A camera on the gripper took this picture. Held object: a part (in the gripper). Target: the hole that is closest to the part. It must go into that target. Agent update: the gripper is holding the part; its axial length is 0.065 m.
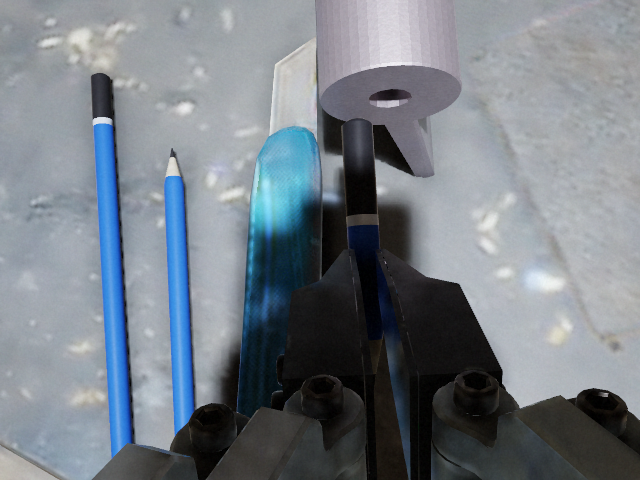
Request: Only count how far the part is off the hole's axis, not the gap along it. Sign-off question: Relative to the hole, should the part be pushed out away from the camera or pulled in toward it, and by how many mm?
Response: Out away from the camera, 6.5 mm

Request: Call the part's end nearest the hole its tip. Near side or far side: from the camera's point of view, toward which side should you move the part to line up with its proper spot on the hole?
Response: Far side

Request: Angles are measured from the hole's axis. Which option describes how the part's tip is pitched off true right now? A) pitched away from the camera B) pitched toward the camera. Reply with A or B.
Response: B

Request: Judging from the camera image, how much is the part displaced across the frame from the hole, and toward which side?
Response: 8.5 mm toward the left

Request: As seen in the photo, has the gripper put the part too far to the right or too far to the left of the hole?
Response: It has put it too far to the left.

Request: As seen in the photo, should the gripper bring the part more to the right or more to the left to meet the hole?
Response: It should bring it more to the right.
